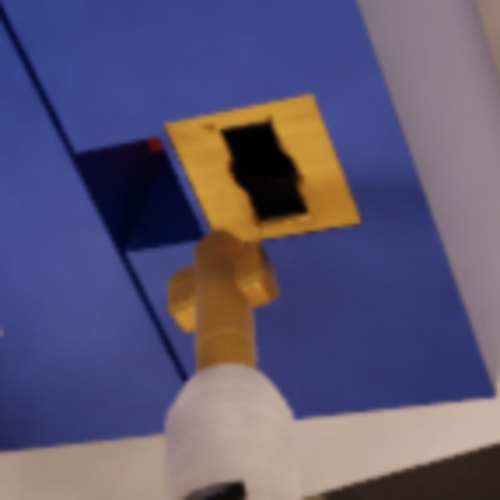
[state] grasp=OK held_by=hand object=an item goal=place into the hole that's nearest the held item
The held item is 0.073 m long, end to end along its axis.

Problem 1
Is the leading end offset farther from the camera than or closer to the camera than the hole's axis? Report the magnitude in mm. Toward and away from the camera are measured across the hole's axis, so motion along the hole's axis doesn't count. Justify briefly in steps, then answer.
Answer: Leading end at (219, 238), hole at (263, 174)
Gap along the axis ≈ 9.7 mm
Pushed straight in, it lands at (238, 185)
Its miss has a component of 18.4 px farther from the camera
Scale that way ≈ 6.93 px/mm
Offset = 18.4 / 6.93 = 2.7 mm
Answer: farther, 2.7 mm
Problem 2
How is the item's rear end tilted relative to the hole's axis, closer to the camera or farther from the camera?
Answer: closer
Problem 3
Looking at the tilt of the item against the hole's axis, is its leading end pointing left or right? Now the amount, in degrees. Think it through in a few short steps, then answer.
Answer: Leading end at (219, 238)
30 mm back along its center line: (229, 434)
If it were straight, that would be at (150, 436)
The difference has a component of 73.9 px right
At about 10.74 px/mm, that's 73.9 / 10.74 = 6.9 mm
Its rear end leans asin(6.9 / 30) = 13° that way, so its leading end points left
Answer: left, 13°
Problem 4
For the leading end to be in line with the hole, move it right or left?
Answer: right
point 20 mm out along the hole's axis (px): (225, 289)
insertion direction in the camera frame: [0.22, -0.61, 0.76]
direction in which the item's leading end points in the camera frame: [-0.03, -0.60, 0.80]
